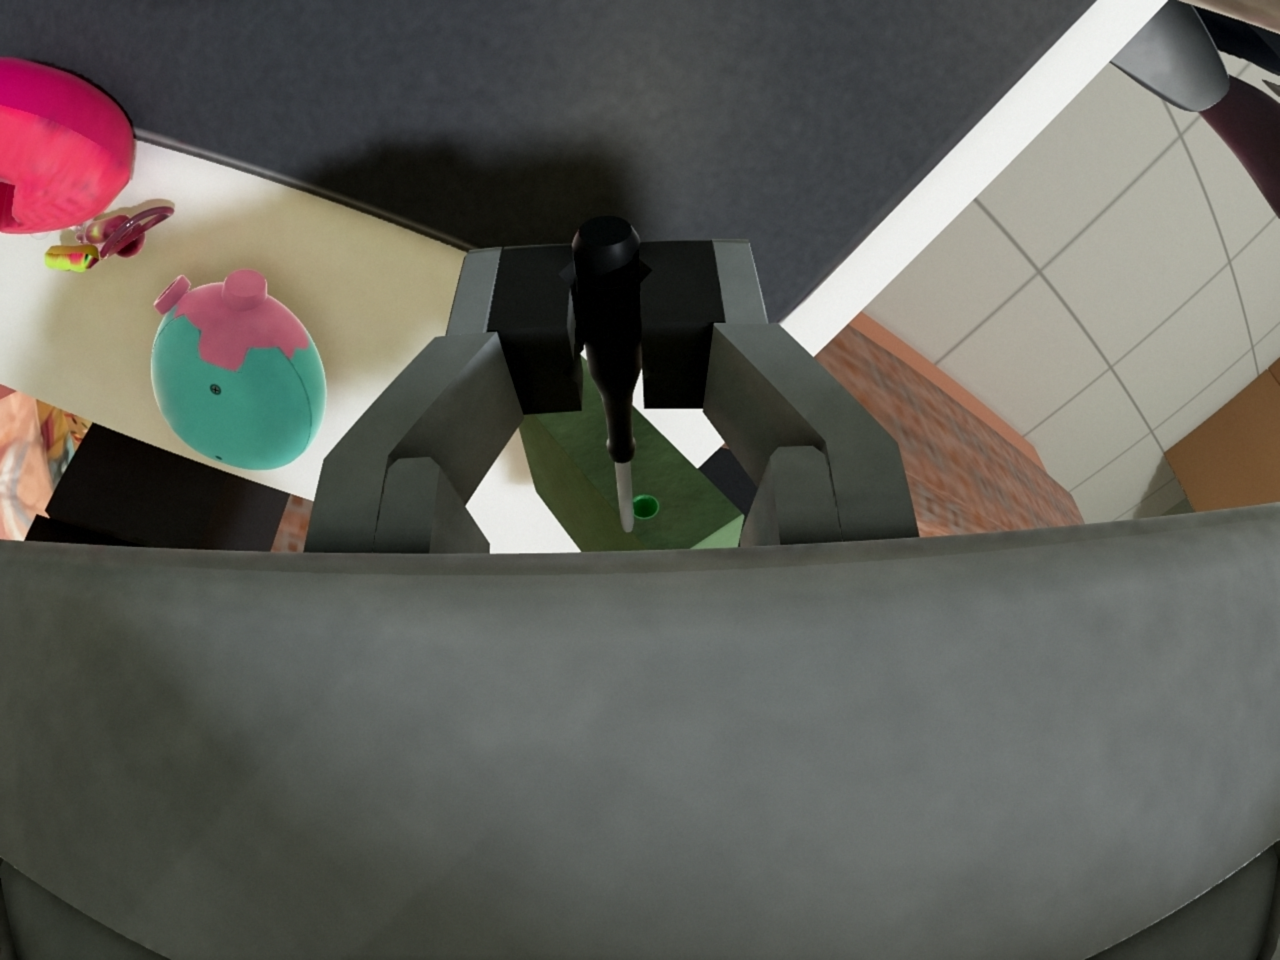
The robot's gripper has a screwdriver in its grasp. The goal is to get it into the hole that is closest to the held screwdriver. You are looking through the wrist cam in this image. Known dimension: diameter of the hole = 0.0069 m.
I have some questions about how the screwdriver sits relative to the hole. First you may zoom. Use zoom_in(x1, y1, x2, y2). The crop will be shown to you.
zoom_in(540, 400, 730, 590)
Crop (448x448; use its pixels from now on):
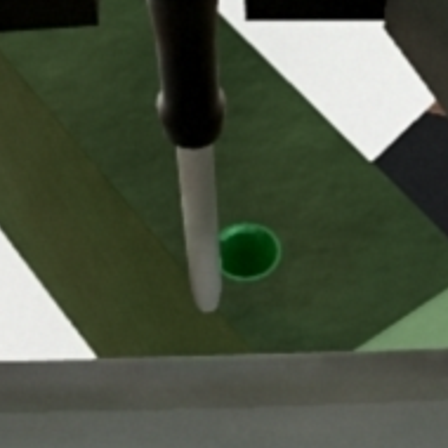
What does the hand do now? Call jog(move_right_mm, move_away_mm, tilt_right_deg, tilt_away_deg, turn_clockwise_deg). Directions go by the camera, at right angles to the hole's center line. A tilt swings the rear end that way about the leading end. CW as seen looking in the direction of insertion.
jog(4.4, 7.2, 0, 8, 0)
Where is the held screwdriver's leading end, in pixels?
[207, 308]
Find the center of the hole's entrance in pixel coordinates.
[245, 251]
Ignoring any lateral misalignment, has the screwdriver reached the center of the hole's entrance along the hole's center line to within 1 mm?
yes
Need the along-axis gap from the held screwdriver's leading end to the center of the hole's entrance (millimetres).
0.1
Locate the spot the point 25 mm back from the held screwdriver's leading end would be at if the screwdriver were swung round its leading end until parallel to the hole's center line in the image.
[196, 158]
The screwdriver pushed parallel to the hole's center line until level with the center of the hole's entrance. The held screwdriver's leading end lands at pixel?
[207, 309]
